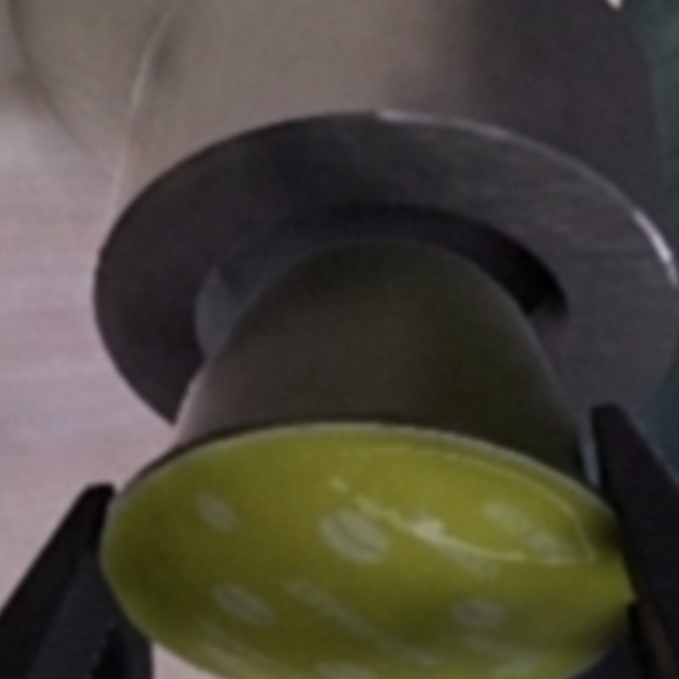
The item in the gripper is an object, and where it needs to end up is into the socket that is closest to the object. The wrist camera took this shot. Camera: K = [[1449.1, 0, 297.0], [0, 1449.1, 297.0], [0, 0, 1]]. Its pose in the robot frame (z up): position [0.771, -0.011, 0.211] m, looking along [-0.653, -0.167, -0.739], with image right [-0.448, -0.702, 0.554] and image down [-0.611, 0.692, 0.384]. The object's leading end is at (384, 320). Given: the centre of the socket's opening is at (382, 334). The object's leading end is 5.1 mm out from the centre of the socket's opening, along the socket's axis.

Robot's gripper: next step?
Move the object 0.009 m farther from the camera. Then slide it straight in.
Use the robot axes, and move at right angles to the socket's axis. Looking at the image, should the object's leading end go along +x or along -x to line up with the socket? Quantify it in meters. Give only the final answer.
0.008 m -x
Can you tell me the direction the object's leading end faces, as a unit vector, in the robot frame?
[-0.02, -0.68, -0.73]
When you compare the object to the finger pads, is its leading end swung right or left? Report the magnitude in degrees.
6 deg right
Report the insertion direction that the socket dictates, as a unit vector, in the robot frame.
[0.00, -0.68, -0.73]
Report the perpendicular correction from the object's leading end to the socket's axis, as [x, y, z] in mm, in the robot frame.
[-7.7, 2.9, -2.7]
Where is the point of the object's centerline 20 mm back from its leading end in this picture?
(375, 463)
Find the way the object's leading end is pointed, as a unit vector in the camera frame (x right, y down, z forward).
[0.08, -0.74, 0.66]
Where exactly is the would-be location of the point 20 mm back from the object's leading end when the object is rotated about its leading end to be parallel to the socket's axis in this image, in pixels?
(377, 465)
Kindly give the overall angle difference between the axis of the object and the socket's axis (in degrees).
1
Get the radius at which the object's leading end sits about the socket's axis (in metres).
0.009
